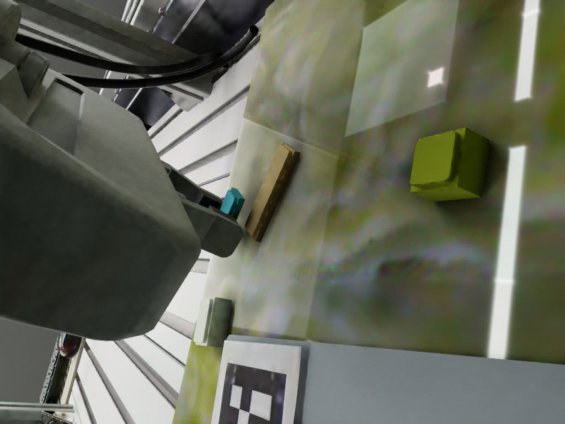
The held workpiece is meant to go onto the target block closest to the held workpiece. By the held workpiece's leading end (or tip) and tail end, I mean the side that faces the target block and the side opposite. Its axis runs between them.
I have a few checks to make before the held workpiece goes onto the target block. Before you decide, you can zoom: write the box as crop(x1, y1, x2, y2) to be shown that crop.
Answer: crop(120, 90, 380, 350)
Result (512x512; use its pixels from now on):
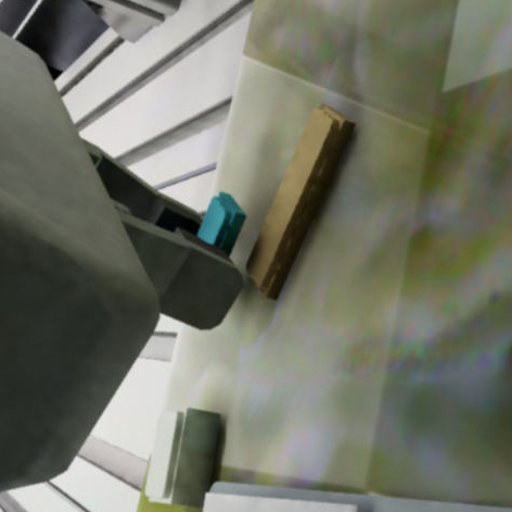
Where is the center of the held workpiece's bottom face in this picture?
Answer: [216, 257]
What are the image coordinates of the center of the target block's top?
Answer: [286, 197]
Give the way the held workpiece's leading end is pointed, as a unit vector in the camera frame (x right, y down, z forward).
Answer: [0.85, 0.25, 0.47]
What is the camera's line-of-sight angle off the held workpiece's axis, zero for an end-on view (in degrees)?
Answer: 68 degrees
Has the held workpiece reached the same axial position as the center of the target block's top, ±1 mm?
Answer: No
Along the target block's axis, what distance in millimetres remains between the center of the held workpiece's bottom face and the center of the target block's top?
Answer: 4.1 mm
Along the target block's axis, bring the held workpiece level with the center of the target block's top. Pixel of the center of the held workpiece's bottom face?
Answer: [230, 261]
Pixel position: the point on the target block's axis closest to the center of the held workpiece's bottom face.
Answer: [272, 192]
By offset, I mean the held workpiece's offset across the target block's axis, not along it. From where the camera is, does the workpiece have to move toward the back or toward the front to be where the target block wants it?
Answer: front
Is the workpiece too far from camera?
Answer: Yes
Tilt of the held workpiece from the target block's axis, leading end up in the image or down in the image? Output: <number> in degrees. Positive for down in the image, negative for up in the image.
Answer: -1
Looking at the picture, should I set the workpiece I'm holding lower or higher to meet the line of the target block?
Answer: higher
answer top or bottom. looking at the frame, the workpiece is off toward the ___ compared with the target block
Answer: bottom
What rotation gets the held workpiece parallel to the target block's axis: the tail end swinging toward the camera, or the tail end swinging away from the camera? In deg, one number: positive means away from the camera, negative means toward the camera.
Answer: 0
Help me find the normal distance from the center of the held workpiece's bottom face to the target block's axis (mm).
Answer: 30.5 mm
